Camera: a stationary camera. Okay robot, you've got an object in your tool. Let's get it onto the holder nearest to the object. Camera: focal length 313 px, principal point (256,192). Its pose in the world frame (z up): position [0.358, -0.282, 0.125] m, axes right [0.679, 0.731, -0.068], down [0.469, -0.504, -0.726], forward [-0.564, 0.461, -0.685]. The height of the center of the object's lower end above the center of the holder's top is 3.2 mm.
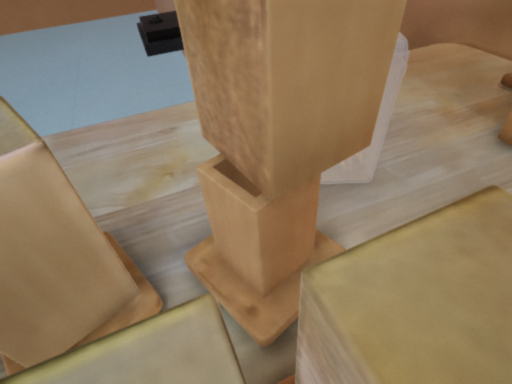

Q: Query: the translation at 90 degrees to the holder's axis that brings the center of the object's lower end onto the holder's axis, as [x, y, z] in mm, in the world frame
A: [0.4, -12.5, 0.0]

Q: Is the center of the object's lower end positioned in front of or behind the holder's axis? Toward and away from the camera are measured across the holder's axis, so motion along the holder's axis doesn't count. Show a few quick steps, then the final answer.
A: Lower end at (282,140), holder at (258,164)
Gap along the axis ≈ 3.2 mm
Pushed straight on, it lands at (282,148)
Its miss has a component of 15.4 px away from the viewer
Scale that way ≈ 1.73 px/mm
Offset = 15.4 / 1.73 = 8.9 mm
=> Behind

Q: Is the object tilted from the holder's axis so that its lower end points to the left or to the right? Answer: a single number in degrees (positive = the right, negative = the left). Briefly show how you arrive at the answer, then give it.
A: Lower end at (282,140)
30 mm back along its center line: (283,53)
If it were straight, that would be at (281,52)
The difference has a component of 1.4 px to the right
At about 3.52 px/mm, that's 1.4 / 3.52 = 0.4 mm
Its back end leans asin(0.4 / 30) = 1° that way, so its lower end points to the left
=> -1

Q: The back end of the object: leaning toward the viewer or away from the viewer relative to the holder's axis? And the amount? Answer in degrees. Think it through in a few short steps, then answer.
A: Lower end at (282,140)
30 mm back along its center line: (283,53)
If it were straight, that would be at (281,52)
The difference has a component of 0.8 px toward the viewer
At about 1.29 px/mm, that's 0.8 / 1.29 = 0.6 mm
Its back end leans asin(0.6 / 30) = 1° that way, so its lower end points away from the viewer
=> Toward, 1°

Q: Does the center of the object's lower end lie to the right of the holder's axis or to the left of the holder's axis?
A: Right

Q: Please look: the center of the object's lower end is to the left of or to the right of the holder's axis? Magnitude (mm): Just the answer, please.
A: Right, 8.9 mm

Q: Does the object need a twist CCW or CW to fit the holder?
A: It needs an 8° twist CCW.

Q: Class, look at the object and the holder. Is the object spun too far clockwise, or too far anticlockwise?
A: clockwise

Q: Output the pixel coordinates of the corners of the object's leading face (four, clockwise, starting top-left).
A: (201,136), (290,98), (372,145), (271,202)

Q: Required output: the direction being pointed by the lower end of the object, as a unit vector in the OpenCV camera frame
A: [0.06, 0.71, 0.70]
